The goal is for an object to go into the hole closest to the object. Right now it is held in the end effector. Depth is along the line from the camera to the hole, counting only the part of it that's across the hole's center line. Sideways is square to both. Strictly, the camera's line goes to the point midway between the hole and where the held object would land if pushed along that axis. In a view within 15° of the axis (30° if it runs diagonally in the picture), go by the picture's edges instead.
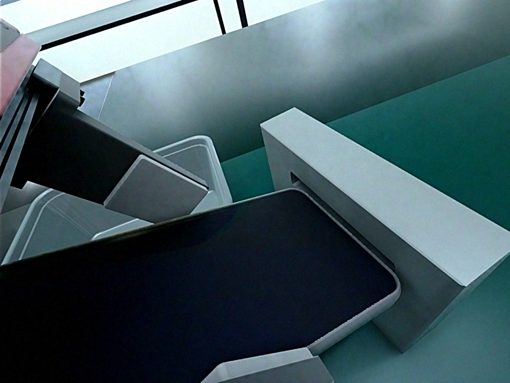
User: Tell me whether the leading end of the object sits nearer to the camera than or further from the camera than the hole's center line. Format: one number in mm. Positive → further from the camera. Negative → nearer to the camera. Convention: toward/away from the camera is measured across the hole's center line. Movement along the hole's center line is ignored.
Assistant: -5.2

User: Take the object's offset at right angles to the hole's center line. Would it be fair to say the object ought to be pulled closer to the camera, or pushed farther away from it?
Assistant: pushed

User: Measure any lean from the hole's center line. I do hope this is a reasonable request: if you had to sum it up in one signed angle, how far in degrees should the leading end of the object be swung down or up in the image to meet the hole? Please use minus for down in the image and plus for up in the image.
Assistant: +8°

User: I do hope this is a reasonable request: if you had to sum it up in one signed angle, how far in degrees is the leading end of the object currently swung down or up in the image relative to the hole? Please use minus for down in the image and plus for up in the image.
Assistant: -8°

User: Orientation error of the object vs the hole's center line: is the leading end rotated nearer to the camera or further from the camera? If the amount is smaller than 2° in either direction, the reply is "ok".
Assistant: Further

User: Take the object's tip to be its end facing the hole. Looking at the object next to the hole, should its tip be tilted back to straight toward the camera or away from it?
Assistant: Its tip should be tilted back toward the camera.
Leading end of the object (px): (341, 231)
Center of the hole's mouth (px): (332, 215)
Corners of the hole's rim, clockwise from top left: (289, 170), (396, 266), (391, 279), (291, 184)
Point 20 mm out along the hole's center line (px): (302, 234)
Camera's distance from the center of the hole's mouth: 14.6 cm
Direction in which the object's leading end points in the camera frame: [0.87, -0.22, 0.44]
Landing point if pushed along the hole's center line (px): (346, 228)
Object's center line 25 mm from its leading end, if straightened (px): (302, 256)
